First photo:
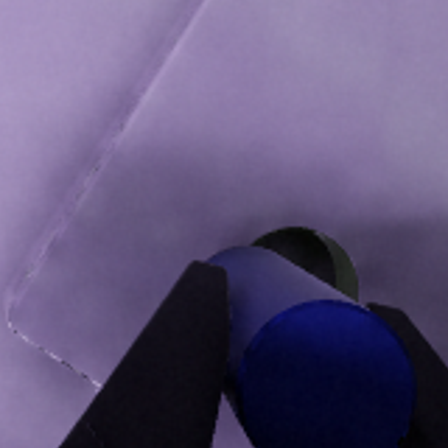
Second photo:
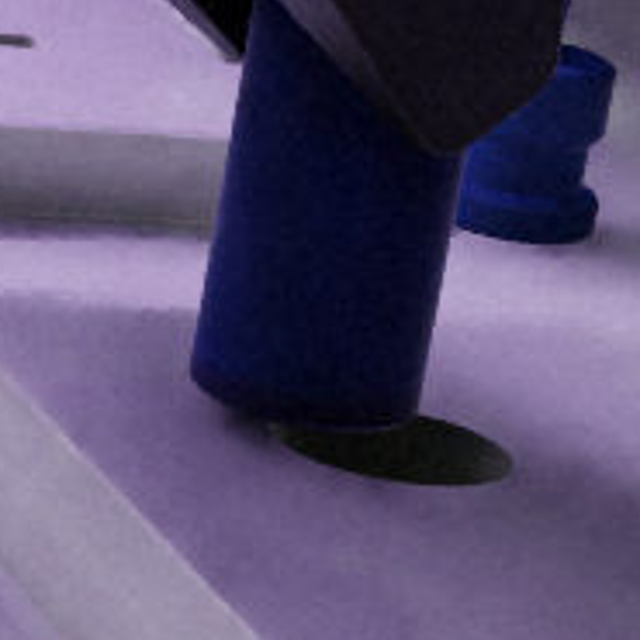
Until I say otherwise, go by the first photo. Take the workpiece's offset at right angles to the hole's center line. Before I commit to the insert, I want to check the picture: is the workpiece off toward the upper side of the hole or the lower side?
It's off toward the lower side in the picture.
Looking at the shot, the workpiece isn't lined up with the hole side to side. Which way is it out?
Left
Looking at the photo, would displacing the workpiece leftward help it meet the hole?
No
